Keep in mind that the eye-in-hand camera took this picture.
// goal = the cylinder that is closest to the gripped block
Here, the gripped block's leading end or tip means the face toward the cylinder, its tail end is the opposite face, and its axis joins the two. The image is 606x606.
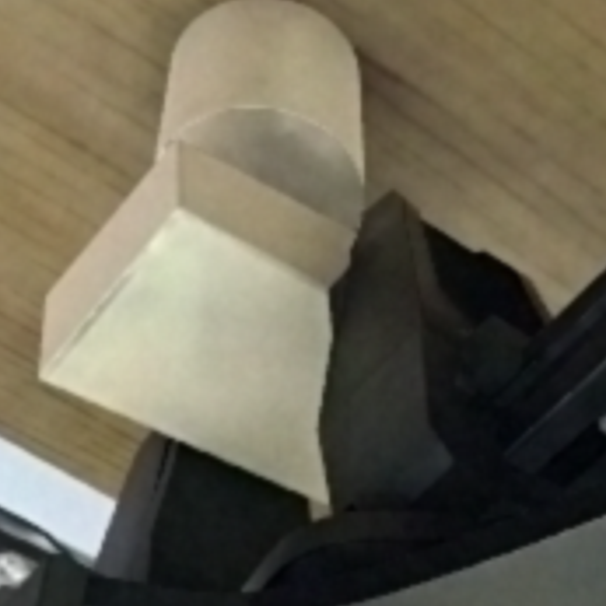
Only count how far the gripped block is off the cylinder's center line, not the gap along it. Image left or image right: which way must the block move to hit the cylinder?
Image left

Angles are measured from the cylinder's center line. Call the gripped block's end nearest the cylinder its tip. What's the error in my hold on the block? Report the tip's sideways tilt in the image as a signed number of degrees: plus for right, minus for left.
-6°

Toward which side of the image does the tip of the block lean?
Left

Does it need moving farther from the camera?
No.
